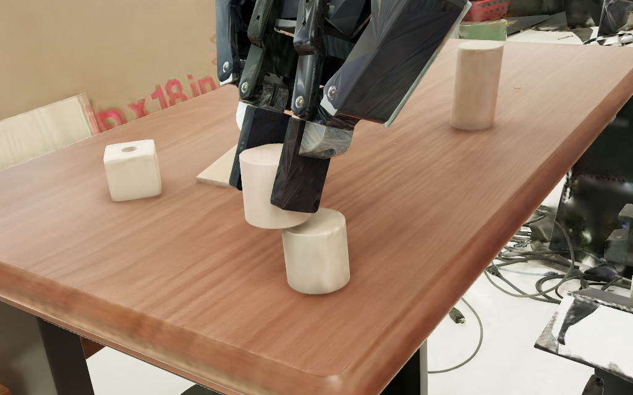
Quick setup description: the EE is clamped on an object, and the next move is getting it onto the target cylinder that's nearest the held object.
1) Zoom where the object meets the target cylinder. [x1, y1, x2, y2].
[200, 110, 400, 310]
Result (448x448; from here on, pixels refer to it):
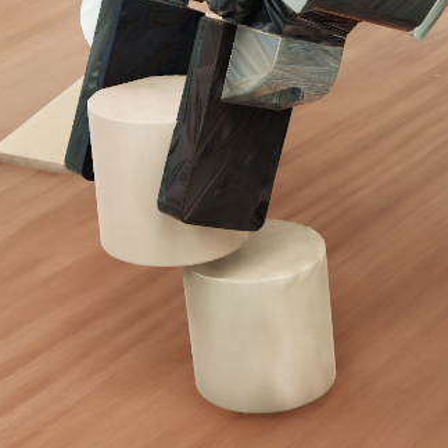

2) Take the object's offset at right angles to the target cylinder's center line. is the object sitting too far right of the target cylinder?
no

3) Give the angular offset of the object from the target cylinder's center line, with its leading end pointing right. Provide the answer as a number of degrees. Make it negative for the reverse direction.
-2

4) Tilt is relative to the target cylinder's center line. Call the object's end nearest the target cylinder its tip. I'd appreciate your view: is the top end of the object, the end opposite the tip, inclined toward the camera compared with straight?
No

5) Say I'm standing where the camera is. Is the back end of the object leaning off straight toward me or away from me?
Away

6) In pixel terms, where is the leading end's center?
[174, 238]

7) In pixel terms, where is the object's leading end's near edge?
[175, 267]

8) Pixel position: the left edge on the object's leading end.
[100, 243]

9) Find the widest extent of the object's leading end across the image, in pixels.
147 px

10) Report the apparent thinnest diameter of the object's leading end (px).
56 px

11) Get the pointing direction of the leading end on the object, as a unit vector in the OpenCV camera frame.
[0.04, 0.93, 0.36]

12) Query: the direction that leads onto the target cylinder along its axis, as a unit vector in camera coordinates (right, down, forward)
[0.07, 0.92, 0.39]

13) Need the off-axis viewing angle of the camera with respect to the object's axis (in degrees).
67°

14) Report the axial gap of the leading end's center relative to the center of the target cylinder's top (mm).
3.2 mm

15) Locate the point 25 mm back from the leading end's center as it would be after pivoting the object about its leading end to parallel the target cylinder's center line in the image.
[162, 120]

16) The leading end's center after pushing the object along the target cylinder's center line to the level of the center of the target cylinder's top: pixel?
[176, 253]
